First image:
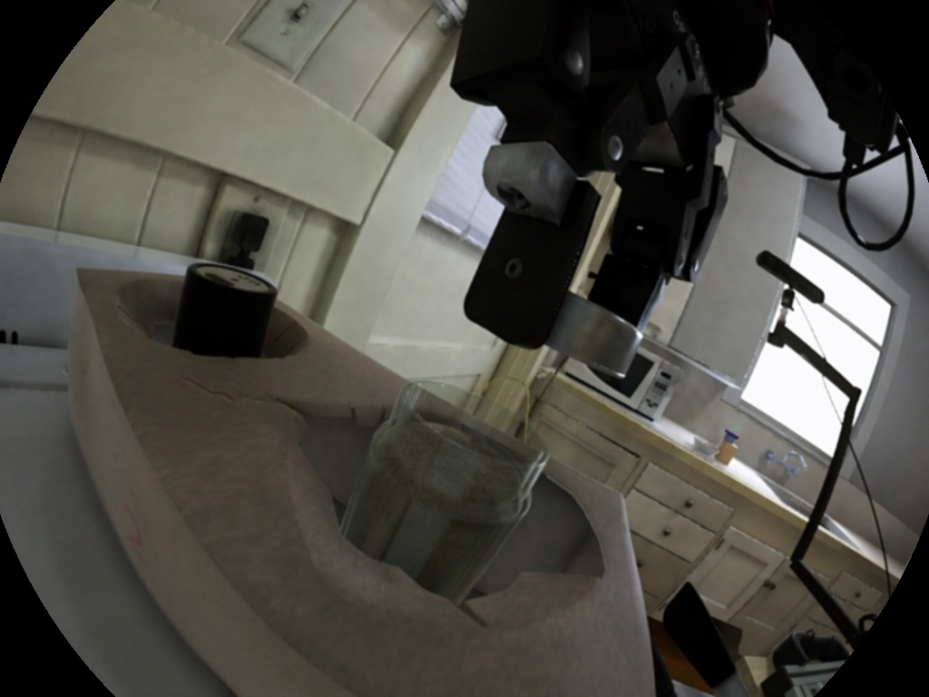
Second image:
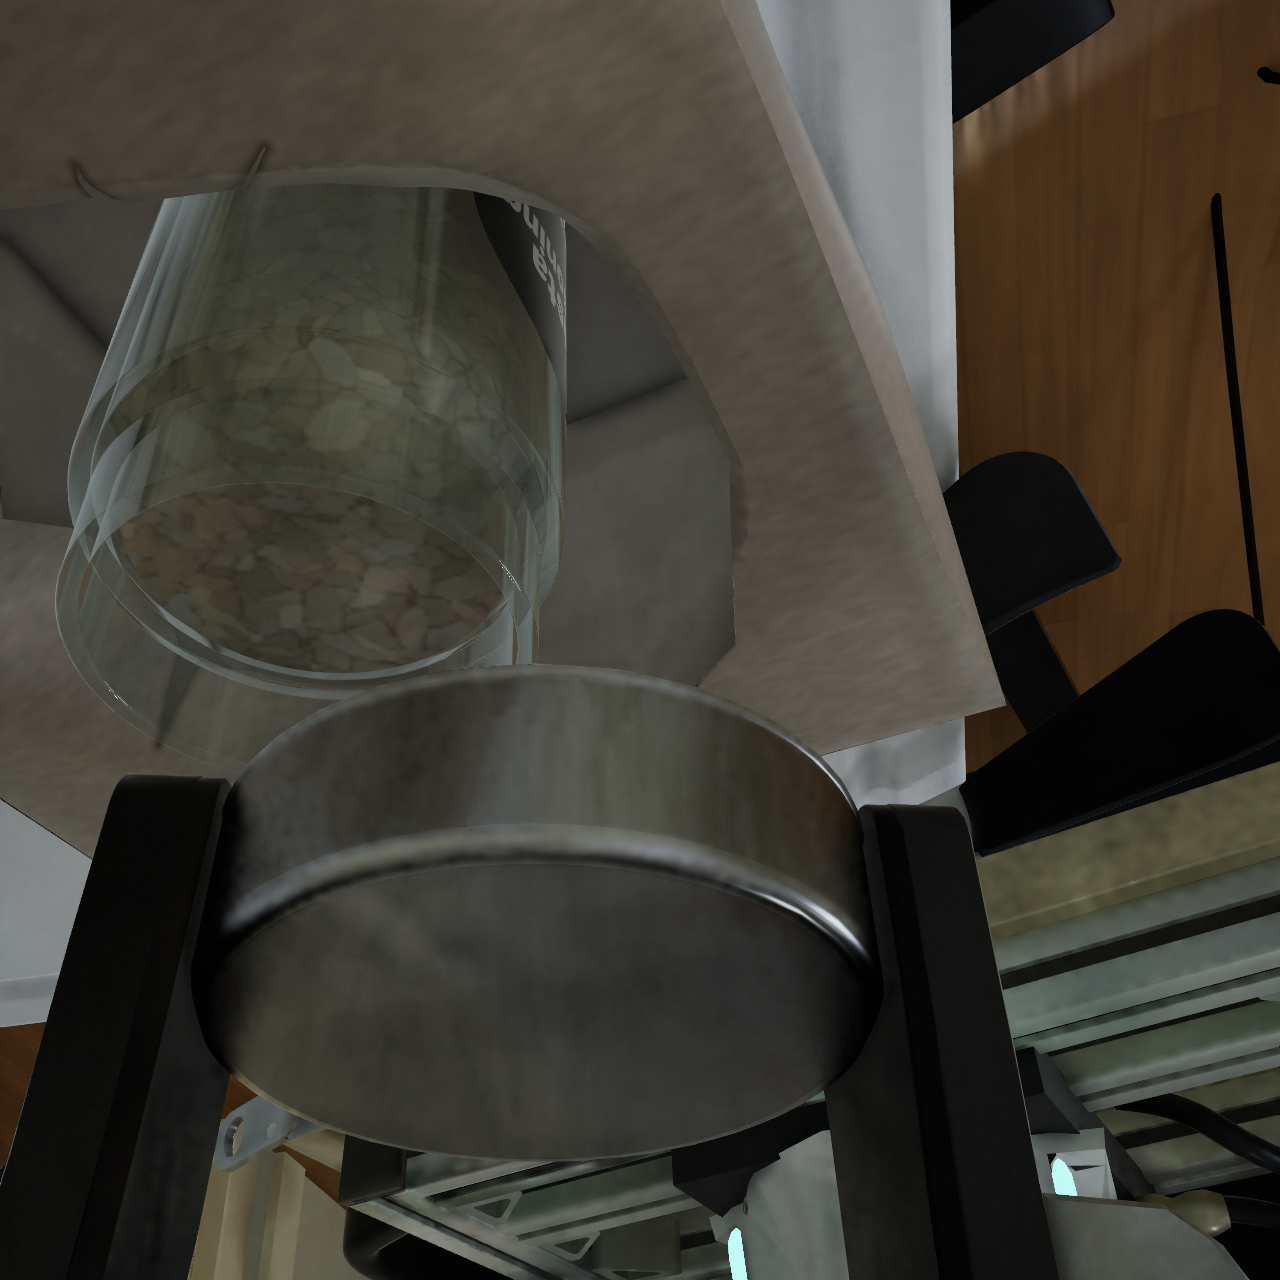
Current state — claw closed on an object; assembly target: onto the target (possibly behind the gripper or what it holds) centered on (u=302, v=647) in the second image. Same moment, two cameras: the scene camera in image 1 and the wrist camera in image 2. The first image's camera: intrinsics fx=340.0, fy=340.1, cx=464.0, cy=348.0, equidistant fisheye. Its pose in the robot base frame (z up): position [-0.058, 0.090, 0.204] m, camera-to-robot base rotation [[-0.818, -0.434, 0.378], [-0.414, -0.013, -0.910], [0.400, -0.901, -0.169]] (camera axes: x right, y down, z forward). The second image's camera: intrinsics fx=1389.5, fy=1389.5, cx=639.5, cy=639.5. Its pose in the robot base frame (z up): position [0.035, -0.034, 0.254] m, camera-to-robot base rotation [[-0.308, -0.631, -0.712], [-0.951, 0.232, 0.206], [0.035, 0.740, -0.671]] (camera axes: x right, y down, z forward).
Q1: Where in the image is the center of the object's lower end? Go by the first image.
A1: (552, 341)
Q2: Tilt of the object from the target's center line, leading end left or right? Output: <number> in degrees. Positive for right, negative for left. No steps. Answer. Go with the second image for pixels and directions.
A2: 1
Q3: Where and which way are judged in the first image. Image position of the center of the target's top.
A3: (477, 418)
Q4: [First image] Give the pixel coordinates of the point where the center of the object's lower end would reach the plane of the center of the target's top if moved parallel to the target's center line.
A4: (516, 414)
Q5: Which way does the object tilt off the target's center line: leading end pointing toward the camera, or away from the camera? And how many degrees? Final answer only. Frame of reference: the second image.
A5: Toward, 1°
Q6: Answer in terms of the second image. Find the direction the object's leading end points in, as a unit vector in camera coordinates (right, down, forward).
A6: [-0.02, -0.75, 0.66]
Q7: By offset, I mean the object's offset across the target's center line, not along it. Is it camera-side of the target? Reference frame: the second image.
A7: Yes.
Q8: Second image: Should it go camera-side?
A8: No.
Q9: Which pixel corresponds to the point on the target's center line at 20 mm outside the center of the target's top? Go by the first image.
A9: (513, 342)
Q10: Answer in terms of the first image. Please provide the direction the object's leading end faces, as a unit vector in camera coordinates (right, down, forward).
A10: [-0.40, 0.90, 0.19]
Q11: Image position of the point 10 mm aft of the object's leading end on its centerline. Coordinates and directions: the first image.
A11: (567, 309)
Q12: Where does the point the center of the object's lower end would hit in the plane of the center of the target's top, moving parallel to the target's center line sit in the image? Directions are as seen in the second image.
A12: (547, 626)
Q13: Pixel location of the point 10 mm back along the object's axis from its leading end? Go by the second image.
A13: (541, 995)
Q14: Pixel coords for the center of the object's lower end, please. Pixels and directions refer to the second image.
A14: (544, 865)
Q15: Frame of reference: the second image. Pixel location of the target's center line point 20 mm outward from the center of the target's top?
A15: (267, 852)
